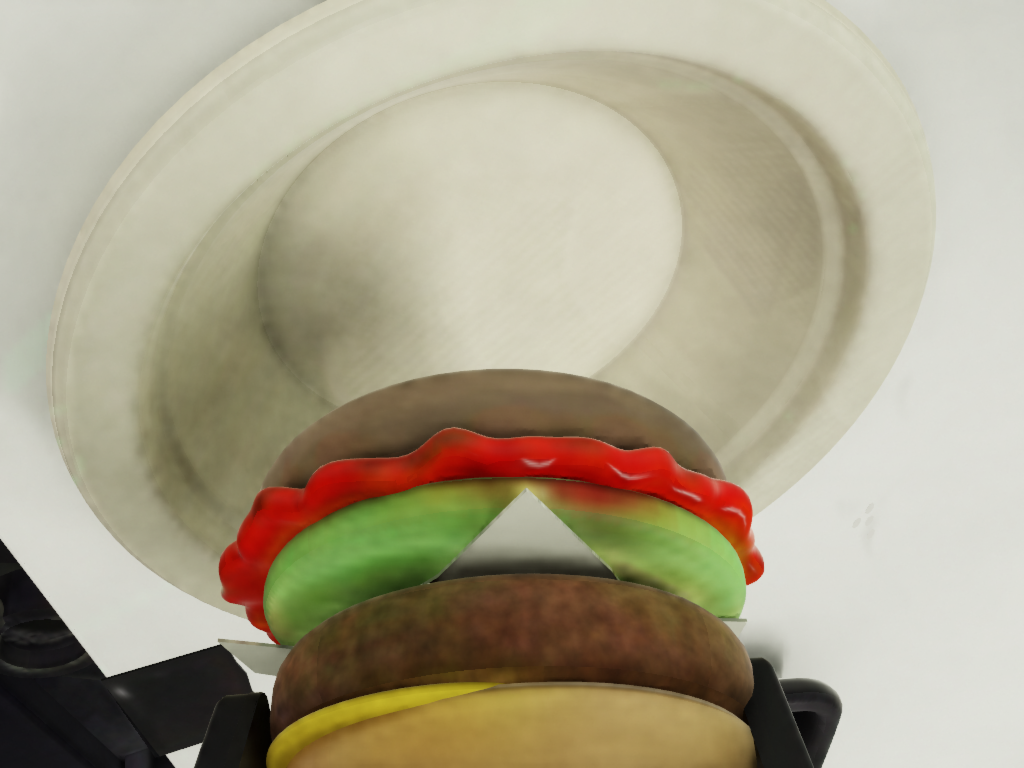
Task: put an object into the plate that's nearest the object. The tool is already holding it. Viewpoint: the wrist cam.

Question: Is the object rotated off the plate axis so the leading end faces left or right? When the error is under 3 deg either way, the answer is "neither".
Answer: right
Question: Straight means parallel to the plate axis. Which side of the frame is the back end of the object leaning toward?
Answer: Left
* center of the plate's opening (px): x=537, y=389
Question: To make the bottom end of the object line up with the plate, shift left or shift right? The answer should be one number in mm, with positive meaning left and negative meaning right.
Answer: -13.3
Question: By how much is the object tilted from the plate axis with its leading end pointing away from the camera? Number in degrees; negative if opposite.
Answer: -4
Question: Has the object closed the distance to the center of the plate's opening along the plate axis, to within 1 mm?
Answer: no
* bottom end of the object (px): x=493, y=493
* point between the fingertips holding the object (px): x=497, y=700
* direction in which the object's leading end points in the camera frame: [-0.04, -0.80, 0.60]
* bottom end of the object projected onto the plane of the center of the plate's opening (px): x=463, y=403
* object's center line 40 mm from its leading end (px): x=501, y=739
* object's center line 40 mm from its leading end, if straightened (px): x=565, y=715
